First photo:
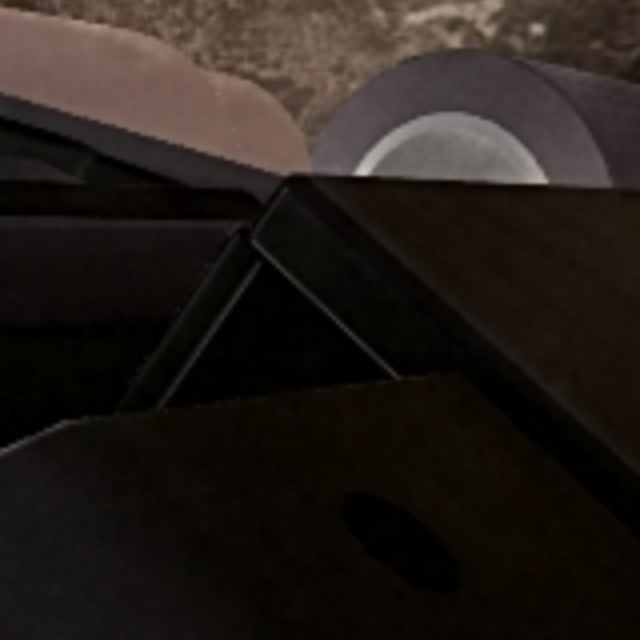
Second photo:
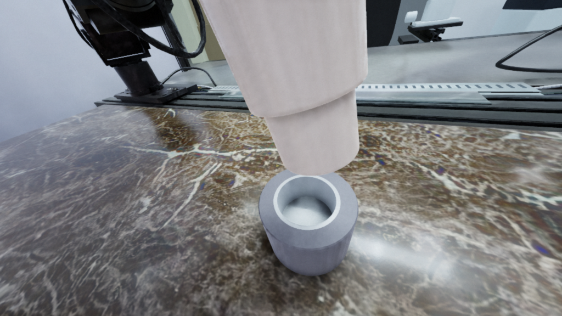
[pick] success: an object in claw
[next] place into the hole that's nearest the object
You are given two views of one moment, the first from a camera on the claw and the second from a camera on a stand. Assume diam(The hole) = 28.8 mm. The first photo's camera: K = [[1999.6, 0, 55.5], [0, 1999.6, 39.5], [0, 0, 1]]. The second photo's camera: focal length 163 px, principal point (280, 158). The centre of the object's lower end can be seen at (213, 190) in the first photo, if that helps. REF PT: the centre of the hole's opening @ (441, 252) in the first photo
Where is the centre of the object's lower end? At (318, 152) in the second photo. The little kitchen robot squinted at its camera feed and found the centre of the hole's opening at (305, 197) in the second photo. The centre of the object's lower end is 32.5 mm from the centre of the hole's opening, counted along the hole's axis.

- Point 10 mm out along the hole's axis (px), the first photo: (387, 246)
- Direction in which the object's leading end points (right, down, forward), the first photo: [0.57, 0.08, 0.81]
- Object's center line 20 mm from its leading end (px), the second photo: (304, 93)
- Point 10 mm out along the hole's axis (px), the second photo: (305, 184)
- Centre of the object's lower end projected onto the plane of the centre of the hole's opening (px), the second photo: (317, 207)
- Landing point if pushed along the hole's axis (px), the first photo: (400, 213)

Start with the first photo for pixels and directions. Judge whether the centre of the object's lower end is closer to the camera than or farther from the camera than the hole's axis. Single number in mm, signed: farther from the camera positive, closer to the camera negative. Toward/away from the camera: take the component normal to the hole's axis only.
6.4

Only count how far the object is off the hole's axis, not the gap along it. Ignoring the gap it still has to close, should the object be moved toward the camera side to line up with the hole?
Yes

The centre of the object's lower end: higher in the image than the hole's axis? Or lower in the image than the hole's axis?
Higher

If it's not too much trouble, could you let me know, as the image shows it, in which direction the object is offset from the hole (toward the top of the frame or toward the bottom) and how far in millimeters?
Toward the top of the frame, 3.9 mm

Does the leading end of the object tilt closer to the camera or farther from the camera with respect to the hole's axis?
Farther

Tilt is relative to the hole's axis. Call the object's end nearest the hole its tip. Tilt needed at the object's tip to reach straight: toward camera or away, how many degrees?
Toward, 13°

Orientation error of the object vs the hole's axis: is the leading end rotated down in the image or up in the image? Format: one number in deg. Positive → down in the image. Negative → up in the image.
-3

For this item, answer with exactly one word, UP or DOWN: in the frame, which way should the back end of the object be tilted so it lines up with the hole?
UP

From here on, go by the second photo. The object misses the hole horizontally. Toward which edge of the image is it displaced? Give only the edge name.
right

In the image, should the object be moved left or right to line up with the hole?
Left
